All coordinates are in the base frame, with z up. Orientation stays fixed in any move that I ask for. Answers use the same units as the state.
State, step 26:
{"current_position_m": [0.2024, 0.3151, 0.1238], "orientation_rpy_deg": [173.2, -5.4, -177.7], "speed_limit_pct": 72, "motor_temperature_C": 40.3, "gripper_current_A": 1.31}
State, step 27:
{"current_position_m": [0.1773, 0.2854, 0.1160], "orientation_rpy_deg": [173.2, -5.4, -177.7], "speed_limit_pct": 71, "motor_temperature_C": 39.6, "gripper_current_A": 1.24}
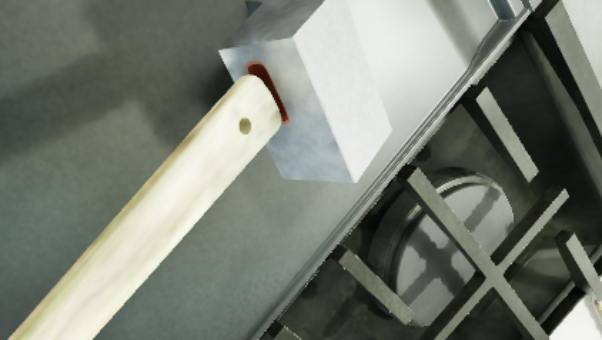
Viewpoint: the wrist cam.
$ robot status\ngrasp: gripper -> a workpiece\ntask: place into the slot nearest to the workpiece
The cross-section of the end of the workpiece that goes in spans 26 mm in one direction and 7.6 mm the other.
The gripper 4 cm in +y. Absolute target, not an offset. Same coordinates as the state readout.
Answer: [0.1773, 0.3254, 0.1160]

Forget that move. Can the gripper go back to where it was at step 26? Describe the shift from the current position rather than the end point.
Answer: [0.0251, 0.0297, 0.0078]

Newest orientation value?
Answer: [173.2, -5.4, -177.7]
